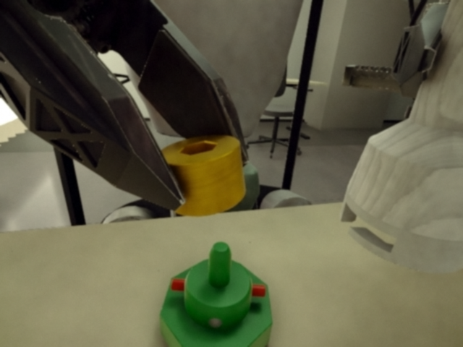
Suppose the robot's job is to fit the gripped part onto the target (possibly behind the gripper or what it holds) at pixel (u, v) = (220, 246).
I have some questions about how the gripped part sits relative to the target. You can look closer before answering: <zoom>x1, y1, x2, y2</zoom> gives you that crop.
<zoom>130, 140, 290, 300</zoom>
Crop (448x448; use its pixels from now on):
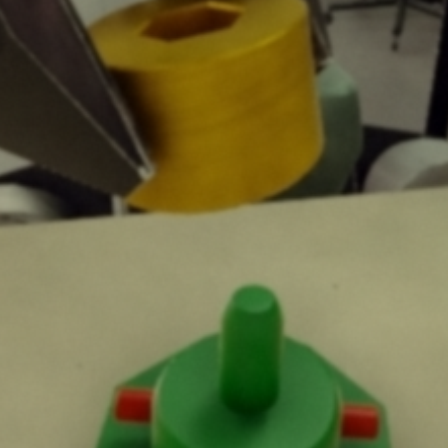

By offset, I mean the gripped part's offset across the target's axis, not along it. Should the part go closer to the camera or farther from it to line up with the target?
Farther

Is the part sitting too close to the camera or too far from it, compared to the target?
Too close

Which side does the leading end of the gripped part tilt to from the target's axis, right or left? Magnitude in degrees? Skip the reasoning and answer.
Right, 11 degrees

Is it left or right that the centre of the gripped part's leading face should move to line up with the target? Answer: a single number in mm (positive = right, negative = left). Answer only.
5.6

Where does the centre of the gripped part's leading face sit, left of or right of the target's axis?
Left

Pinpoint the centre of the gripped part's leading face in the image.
(216, 153)

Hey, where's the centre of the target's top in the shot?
(254, 297)

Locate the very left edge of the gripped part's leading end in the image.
(110, 167)

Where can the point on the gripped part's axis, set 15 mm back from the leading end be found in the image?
(193, 37)

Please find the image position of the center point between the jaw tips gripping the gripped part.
(235, 129)

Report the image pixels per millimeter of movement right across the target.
7.3

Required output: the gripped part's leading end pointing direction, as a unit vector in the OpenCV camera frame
[0.13, 0.90, 0.41]

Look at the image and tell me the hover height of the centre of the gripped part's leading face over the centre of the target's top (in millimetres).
23.4 mm

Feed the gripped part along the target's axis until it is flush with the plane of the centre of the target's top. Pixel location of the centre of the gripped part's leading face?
(212, 307)
